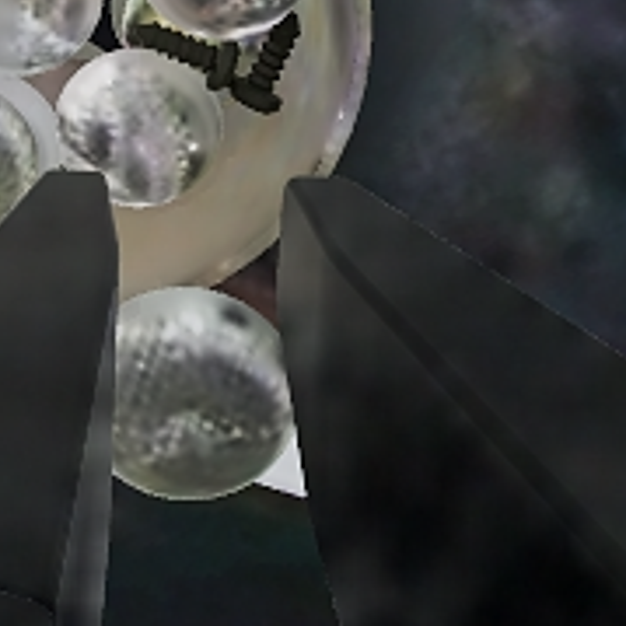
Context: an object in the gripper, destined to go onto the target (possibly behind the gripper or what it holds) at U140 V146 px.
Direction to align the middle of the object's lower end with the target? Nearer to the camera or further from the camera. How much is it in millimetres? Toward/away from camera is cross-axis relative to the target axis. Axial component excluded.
0 mm
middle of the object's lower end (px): (184, 385)
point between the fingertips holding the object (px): (182, 248)
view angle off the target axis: 28 degrees
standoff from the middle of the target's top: 35 mm
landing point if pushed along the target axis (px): (145, 147)
